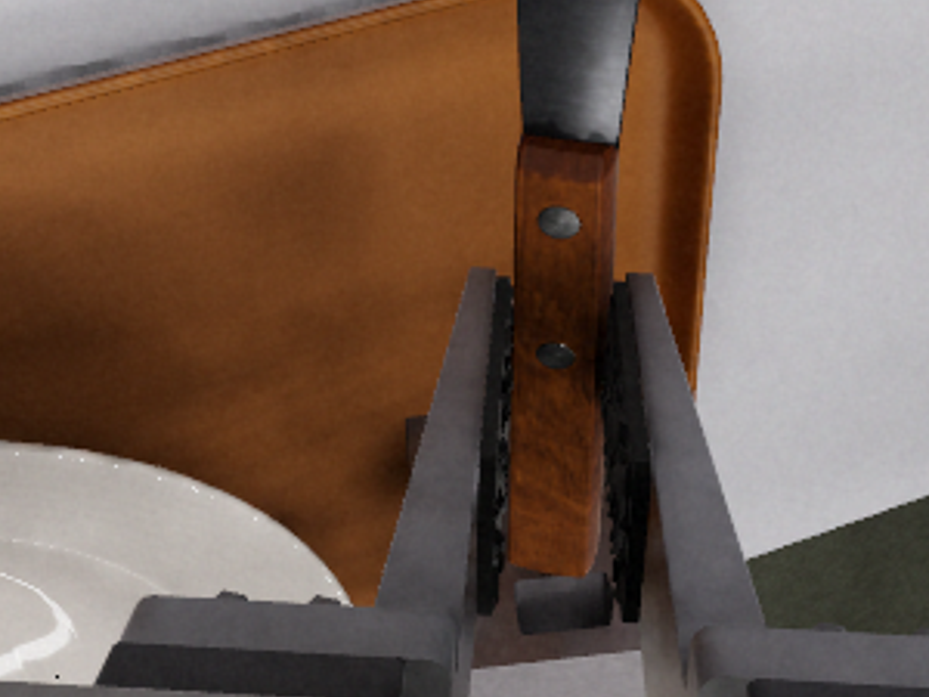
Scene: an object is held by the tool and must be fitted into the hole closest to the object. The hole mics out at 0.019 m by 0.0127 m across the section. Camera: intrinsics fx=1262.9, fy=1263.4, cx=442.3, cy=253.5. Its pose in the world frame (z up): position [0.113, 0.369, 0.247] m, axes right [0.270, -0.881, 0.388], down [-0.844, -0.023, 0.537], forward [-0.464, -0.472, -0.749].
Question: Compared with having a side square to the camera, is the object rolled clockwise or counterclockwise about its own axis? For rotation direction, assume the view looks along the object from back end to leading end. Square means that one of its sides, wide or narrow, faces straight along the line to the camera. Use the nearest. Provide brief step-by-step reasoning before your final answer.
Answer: Across its leading end, its midline runs from (513,547) to (594,561)
Square to the camera, that would run from (513,551) to (595,556)
So it's rolled about 8° clockwise
Answer: clockwise

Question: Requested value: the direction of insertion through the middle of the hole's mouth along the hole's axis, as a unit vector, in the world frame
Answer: [-0.92, -0.38, 0.00]

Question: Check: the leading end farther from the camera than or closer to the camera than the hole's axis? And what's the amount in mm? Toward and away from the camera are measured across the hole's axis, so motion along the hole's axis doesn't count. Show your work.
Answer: Leading end at (554,554), hole at (565,602)
Gap along the axis ≈ 15.0 mm
Pushed straight in, it lands at (556,604)
Its miss has a component of 1.4 px closer to the camera
Scale that way ≈ 4.34 px/mm
Offset = 1.4 / 4.34 = 0.3 mm
Answer: 0.3 mm closer

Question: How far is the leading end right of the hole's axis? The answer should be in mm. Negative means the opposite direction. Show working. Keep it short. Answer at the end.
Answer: Leading end at (554,554), hole at (565,602)
Gap along the axis ≈ 15.0 mm
Pushed straight in, it lands at (556,604)
Its miss has a component of 8.3 px left
Scale that way ≈ 5.22 px/mm
Offset = 8.3 / 5.22 = 1.6 mm
Answer: -1.6

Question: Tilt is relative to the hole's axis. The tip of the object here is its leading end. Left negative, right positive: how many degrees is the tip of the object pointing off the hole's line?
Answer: -3°

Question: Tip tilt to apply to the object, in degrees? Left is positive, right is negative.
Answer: -3°

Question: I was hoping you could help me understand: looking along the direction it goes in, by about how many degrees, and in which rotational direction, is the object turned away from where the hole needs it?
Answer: 18° clockwise

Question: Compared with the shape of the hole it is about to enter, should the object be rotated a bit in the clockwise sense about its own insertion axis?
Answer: No

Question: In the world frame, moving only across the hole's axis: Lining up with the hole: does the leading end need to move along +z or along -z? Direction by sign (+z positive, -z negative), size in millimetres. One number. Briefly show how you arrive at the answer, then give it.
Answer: Move right ≈ 1.6 mm, along [0.35, -0.84, 0.42]
Move farther from the camera ≈ 0.3 mm, along [0.16, -0.39, -0.91]
z: 1.6 × 0.42 + 0.3 × -0.91 = 0.4 mm
Answer: 0.4

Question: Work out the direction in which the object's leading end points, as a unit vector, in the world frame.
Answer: [-0.92, -0.38, -0.12]

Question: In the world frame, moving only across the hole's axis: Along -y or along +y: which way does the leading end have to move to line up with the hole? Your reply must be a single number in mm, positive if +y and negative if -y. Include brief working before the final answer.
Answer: Move right ≈ 1.6 mm, along [0.35, -0.84, 0.42]
Move farther from the camera ≈ 0.3 mm, along [0.16, -0.39, -0.91]
y: 1.6 × -0.84 + 0.3 × -0.39 = -1.5 mm
Answer: -1.5

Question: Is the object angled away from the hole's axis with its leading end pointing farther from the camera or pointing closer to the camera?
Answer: farther

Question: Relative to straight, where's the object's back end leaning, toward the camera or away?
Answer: It's leaning toward the camera.

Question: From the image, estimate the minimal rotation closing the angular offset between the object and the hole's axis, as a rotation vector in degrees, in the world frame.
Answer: [-3, 6, 0]

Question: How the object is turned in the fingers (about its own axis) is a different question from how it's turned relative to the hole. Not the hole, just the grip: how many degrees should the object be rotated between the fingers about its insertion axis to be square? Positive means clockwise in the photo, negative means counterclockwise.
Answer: -9°

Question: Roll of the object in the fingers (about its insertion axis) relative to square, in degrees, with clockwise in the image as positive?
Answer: 9°

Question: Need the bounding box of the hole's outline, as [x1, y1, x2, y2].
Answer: [513, 571, 613, 635]

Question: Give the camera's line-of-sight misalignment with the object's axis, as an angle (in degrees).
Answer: 33

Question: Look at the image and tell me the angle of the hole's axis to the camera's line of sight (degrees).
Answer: 37
